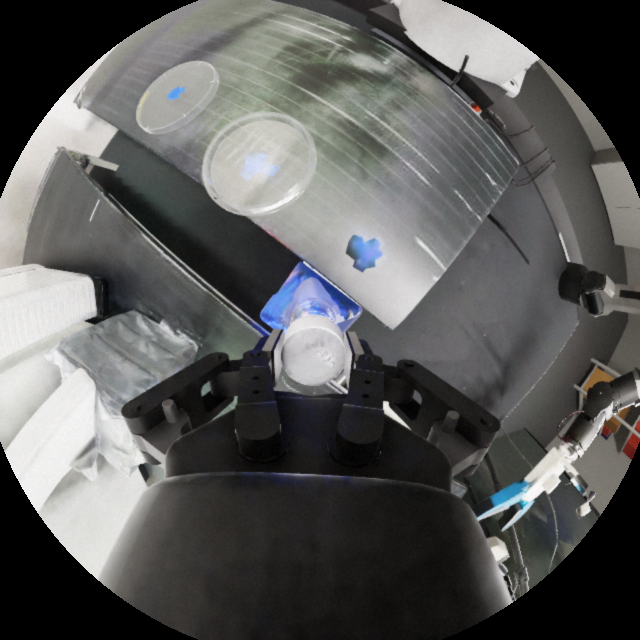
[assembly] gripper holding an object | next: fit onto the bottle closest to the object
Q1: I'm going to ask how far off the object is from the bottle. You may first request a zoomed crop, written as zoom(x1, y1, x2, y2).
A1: zoom(280, 300, 380, 400)
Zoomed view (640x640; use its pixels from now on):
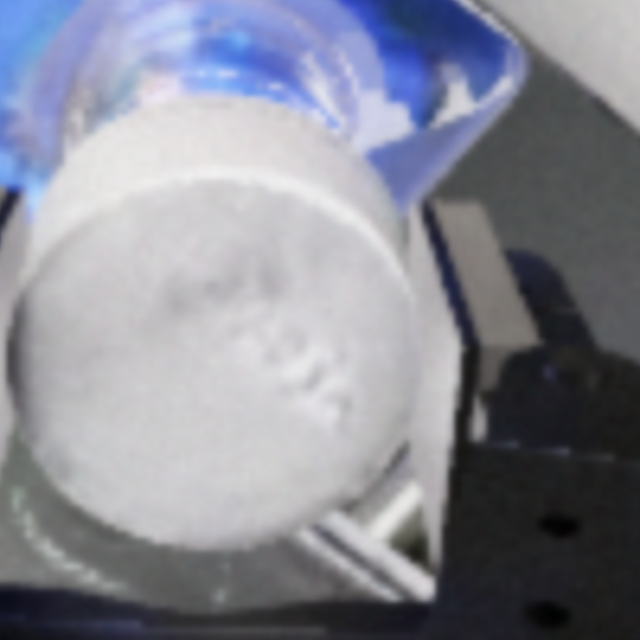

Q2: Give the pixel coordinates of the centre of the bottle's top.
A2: [218, 206]

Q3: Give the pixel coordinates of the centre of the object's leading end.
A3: [216, 276]

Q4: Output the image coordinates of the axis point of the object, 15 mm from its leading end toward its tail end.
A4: [215, 337]

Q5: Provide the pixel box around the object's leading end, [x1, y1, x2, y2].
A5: [25, 93, 405, 443]

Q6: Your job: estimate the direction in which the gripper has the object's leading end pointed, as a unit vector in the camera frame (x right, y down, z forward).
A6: [-0.02, -0.30, 0.95]

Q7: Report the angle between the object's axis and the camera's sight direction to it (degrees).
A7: 23

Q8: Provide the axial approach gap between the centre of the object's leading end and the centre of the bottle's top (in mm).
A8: 13.3

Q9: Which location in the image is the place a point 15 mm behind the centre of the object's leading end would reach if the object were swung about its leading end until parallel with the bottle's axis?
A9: [215, 335]

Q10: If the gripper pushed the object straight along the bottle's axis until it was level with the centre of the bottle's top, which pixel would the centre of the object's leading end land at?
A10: [216, 232]

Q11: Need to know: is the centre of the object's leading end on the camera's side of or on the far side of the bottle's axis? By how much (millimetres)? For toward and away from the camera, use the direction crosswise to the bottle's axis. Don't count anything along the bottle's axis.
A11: 3.1 mm to the far side

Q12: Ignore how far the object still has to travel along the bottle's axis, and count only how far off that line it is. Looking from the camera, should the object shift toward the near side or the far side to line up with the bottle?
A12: Near side

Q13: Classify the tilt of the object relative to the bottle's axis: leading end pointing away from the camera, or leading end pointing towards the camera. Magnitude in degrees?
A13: 1 deg towards

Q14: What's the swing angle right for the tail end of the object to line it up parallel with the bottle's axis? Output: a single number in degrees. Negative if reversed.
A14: 0
